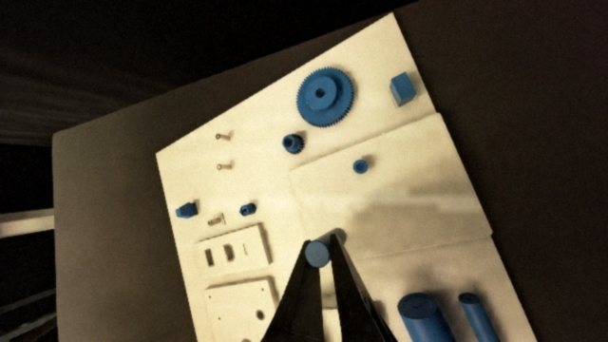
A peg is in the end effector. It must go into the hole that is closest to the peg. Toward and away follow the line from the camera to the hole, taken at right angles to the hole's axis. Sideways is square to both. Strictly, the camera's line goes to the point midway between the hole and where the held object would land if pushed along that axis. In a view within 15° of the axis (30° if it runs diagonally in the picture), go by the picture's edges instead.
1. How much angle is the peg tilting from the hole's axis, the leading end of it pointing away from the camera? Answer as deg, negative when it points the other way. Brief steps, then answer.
Leading end at [336, 238]
30 mm back along its center line: [326, 246]
If it were straight, that would be at [328, 253]
The difference has a component of 3.7 px closer to the camera
At about 1.32 px/mm, that's 3.7 / 1.32 = 2.8 mm
Its back end leans asin(2.8 / 30) = 5° that way, so its leading end points farther from the camera
Answer: +5
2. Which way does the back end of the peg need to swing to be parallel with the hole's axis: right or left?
right
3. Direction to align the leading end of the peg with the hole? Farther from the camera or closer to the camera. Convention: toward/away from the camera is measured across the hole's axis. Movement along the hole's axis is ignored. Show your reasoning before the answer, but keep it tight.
Leading end at [336, 238], hole at [338, 236]
Gap along the axis ≈ 27.8 mm
Pushed straight in, it lands at [341, 228]
Its miss has a component of 7.9 px closer to the camera
Scale that way ≈ 0.95 px/mm
Offset = 7.9 / 0.95 = 8.3 mm
Answer: farther
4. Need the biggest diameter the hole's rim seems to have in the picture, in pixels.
18 px
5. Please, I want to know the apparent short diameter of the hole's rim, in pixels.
16 px
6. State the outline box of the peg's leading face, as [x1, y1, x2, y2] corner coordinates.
[327, 228, 345, 248]
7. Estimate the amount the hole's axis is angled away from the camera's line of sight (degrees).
22 degrees
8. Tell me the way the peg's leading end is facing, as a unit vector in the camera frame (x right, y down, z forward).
[0.41, 0.14, 0.90]
